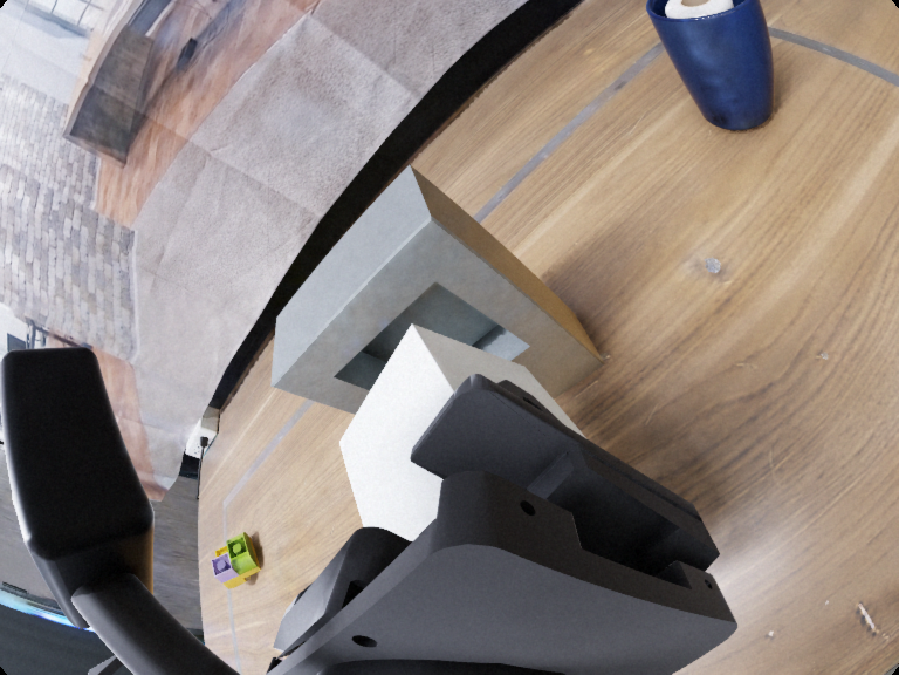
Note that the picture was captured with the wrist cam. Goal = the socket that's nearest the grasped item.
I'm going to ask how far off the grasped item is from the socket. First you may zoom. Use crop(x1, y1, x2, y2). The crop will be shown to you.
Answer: crop(230, 120, 670, 560)
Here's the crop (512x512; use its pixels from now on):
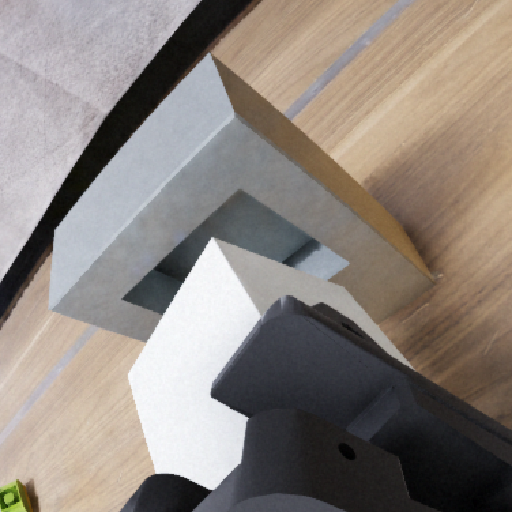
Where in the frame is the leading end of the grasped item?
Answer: x=239, y=330
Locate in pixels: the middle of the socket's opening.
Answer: x=239, y=281
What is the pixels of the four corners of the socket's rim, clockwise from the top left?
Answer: x=120, y=299, x=239, y=188, x=350, y=263, x=240, y=342
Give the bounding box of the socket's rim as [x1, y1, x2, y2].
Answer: [120, 188, 350, 342]
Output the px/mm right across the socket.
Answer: 2.4
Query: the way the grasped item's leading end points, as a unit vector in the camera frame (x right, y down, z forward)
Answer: [-0.39, -0.54, 0.75]
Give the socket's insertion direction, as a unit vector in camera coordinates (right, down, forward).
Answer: [-0.24, -0.73, 0.65]
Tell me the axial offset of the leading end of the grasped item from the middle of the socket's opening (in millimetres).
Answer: 23.6
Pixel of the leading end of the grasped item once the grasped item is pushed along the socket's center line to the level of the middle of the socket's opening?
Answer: x=227, y=283
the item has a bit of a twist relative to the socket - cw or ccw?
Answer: ccw
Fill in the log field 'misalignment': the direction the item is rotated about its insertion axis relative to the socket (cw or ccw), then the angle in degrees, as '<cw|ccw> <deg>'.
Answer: ccw 8
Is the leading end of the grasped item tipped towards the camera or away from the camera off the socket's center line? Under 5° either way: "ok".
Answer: away
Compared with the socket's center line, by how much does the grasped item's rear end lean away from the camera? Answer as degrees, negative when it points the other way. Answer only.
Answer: -10
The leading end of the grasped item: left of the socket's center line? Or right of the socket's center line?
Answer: left
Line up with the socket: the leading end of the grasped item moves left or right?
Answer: right
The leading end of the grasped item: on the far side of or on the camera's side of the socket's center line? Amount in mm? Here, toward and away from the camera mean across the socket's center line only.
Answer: 1.0 mm to the camera's side
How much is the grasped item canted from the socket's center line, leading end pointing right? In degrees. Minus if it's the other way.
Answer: -11
